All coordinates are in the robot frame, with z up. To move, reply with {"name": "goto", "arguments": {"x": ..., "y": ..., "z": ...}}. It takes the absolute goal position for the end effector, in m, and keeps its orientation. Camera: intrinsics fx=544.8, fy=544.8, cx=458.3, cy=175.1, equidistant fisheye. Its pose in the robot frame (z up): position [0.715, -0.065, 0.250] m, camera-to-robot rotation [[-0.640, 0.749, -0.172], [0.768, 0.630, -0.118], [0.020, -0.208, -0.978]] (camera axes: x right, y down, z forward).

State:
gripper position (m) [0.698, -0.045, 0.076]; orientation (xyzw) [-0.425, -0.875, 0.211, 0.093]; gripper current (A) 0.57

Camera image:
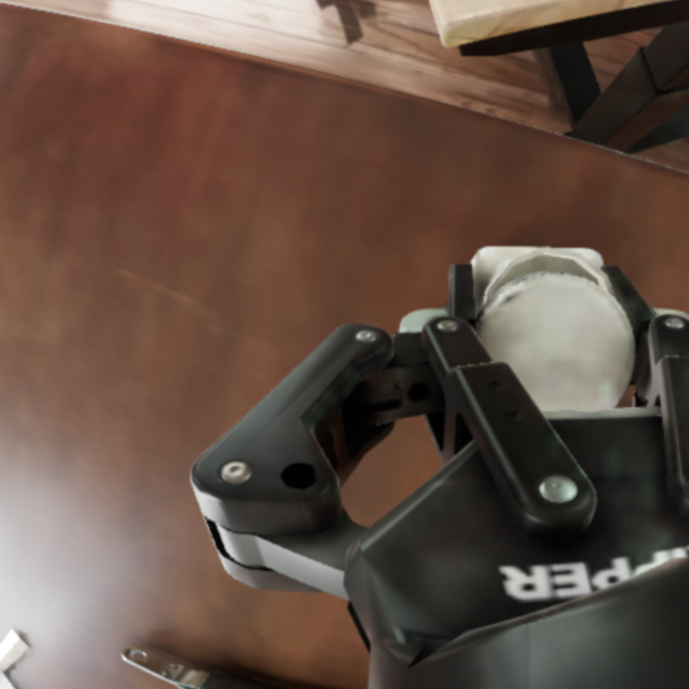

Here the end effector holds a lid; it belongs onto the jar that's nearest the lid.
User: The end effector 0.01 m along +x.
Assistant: {"name": "goto", "arguments": {"x": 0.708, "y": -0.045, "z": 0.076}}
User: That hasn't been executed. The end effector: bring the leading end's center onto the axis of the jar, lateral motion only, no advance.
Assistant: {"name": "goto", "arguments": {"x": 0.690, "y": -0.050, "z": 0.076}}
